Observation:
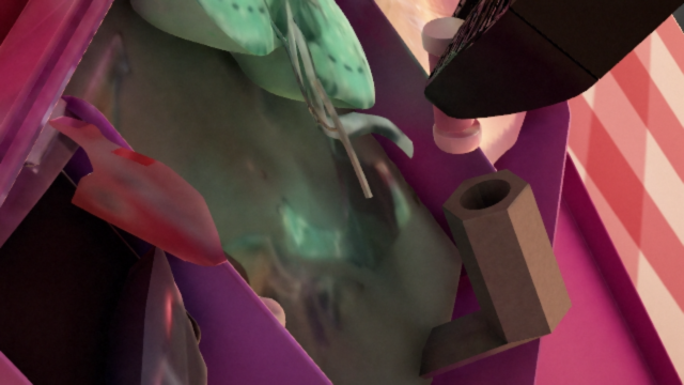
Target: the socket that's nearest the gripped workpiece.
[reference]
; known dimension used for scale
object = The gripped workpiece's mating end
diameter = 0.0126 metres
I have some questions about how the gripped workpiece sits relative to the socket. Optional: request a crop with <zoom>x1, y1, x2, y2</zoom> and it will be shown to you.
<zoom>260, 0, 590, 330</zoom>
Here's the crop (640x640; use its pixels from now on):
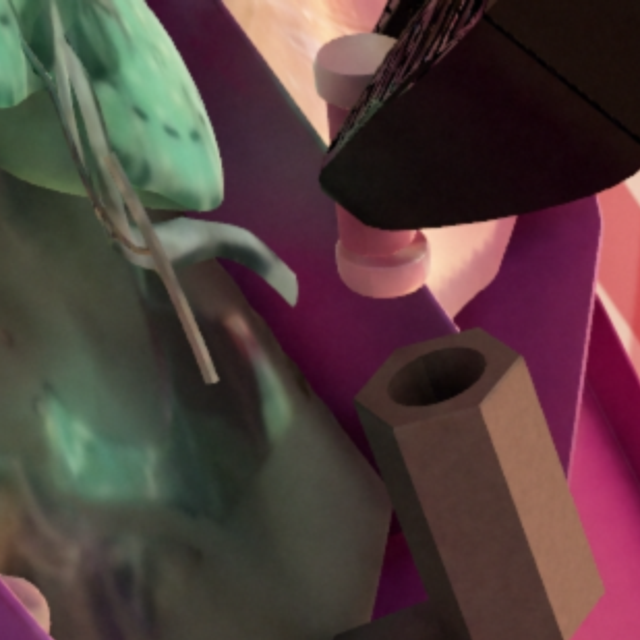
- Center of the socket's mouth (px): (436, 376)
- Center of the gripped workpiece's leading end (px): (385, 275)
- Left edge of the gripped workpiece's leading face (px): (339, 281)
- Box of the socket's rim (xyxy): [387, 347, 485, 406]
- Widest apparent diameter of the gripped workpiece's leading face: 94 px
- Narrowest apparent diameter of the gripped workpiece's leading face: 50 px
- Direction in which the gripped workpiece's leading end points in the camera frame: [0.08, 0.83, 0.55]
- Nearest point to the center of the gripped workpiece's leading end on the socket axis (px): (398, 272)
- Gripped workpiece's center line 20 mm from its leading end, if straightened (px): (338, 148)
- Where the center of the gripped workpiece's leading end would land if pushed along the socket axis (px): (423, 379)
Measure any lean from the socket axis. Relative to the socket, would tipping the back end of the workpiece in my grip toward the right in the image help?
No
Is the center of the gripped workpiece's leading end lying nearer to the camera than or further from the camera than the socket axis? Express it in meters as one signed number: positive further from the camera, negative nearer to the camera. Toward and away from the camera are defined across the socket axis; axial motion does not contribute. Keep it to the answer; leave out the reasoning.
0.0004
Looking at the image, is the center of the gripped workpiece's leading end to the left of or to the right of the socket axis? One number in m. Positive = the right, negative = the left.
-0.0018
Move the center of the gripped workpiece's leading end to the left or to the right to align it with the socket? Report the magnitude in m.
0.0018 m right
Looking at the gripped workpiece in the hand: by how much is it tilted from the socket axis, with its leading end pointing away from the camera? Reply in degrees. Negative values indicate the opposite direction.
6
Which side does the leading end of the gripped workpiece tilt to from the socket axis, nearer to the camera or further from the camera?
Further
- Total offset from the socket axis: 0.0018 m
